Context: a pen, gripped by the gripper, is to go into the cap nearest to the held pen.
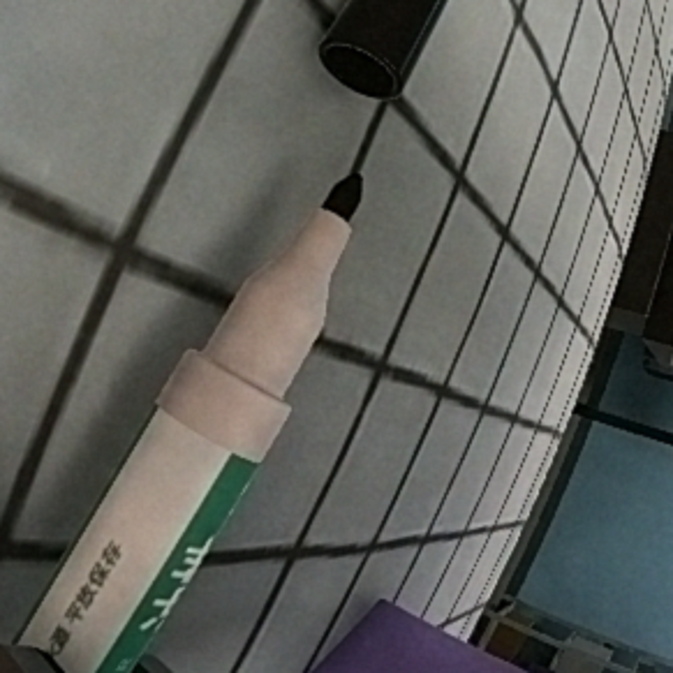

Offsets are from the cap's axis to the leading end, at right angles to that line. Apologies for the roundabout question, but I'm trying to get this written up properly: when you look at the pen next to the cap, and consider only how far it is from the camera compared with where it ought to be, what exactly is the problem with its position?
It's too close to the camera

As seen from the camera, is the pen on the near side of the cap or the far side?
near

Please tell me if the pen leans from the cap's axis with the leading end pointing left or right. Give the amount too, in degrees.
right, 1°
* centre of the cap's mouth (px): (358, 71)
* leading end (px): (357, 175)
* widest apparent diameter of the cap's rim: 76 px
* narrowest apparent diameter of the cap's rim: 35 px
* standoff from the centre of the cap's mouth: 18 mm
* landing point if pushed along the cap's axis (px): (411, 75)
